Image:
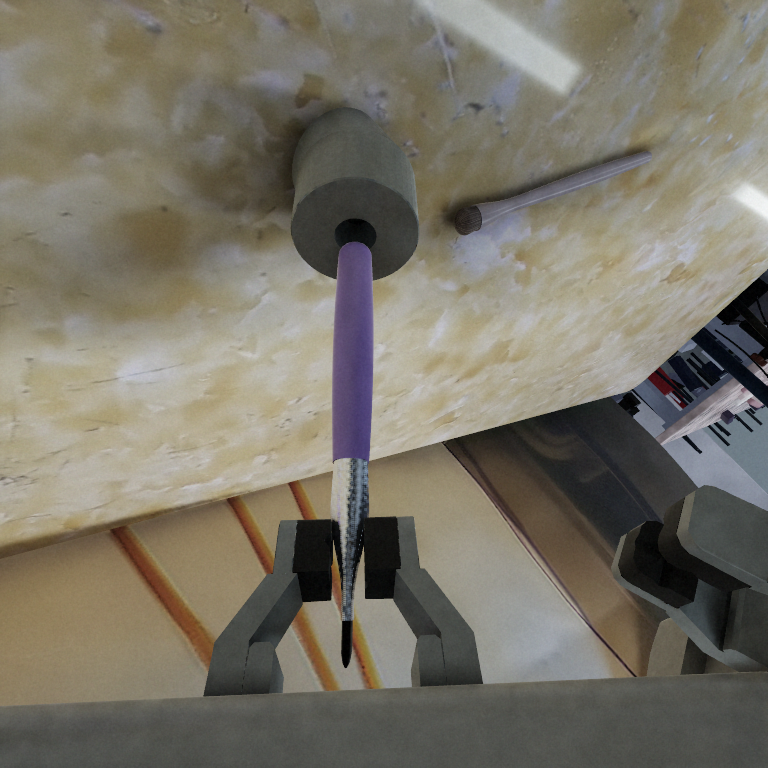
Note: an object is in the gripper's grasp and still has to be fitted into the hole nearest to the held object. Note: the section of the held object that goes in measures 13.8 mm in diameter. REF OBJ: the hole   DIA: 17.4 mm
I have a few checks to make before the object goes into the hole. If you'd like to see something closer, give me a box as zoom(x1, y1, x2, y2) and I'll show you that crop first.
zoom(220, 150, 420, 350)
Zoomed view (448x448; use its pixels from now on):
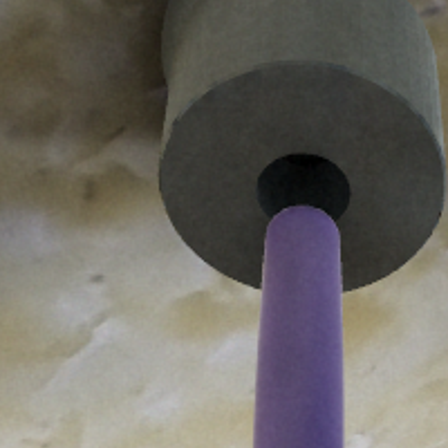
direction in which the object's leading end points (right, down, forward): [-0.01, -0.91, 0.42]
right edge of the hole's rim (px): (350,195)
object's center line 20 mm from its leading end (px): (301,310)
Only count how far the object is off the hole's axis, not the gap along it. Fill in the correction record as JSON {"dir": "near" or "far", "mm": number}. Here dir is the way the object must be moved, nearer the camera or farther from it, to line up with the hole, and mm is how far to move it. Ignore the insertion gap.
{"dir": "far", "mm": 4.5}
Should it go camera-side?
No.
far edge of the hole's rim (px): (302,230)
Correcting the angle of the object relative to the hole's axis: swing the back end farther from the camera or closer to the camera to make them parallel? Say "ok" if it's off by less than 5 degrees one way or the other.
closer
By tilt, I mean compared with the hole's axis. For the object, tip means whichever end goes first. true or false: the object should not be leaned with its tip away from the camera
false
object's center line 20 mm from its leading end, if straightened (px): (301,297)
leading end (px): (303,216)
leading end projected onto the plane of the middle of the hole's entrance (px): (304,173)
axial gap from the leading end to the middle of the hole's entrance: 11.8 mm
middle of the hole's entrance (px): (303,193)
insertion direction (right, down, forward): [-0.02, -0.83, 0.56]
